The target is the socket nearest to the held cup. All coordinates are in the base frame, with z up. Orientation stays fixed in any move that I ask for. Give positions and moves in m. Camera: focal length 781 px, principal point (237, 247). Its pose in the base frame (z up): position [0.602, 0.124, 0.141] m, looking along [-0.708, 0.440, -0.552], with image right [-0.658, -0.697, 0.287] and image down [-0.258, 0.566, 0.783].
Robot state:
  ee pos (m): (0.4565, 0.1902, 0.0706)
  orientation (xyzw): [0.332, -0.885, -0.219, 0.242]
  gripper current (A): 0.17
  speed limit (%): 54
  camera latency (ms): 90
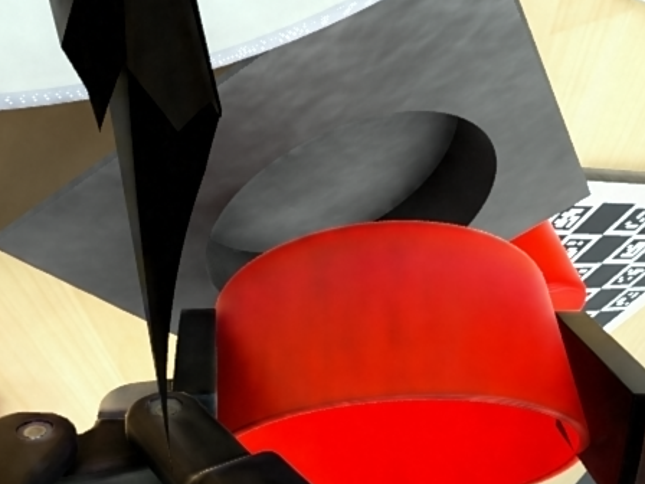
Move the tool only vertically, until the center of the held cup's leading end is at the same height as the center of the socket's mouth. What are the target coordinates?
(0.4565, 0.1902, 0.0424)
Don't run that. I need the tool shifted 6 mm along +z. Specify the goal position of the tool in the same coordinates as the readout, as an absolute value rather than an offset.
(0.4565, 0.1902, 0.0766)
